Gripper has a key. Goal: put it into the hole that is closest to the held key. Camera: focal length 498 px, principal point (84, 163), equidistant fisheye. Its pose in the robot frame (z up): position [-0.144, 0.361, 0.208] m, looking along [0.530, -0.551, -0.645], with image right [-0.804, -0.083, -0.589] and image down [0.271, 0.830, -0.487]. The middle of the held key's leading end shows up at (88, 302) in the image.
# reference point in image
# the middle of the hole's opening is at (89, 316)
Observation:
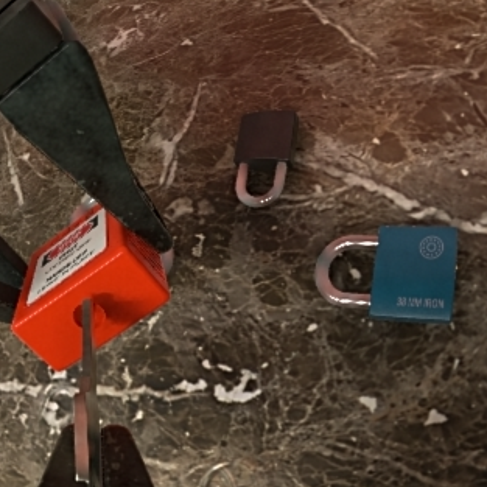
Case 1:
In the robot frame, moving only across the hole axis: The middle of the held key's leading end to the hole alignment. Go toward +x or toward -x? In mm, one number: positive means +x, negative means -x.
+1.9

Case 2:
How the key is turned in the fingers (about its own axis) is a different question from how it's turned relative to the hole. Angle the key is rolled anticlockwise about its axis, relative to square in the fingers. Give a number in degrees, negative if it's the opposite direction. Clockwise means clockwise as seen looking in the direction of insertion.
+11

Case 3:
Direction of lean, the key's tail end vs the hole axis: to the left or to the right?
right

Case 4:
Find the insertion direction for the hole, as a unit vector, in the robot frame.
[0.42, -0.75, -0.51]

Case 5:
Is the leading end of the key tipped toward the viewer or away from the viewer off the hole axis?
toward

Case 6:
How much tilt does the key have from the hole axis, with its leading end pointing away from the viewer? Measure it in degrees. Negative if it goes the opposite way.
-10

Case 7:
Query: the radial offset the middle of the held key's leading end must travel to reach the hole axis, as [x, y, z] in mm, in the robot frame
[1.9, 3.3, -3.3]

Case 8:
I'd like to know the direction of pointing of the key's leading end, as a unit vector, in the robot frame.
[0.37, -0.85, -0.38]

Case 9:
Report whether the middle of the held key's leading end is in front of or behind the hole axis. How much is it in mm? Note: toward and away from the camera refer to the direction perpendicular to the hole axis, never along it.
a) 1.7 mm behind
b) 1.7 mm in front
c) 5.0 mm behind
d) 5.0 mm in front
d

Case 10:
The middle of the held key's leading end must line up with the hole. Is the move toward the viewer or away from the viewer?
away

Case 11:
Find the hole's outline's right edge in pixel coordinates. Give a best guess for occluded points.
(105, 316)

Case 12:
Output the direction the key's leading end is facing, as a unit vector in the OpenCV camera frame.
[0.00, -0.42, 0.91]

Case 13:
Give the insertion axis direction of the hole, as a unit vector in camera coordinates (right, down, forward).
[0.03, -0.26, 0.97]

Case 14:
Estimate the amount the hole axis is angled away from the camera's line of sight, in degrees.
33°

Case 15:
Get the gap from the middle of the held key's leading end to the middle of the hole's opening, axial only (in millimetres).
1.3 mm

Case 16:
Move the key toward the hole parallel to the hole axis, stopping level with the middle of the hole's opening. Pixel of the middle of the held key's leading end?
(88, 299)

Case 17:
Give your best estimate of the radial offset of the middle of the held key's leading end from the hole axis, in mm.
5.0 mm
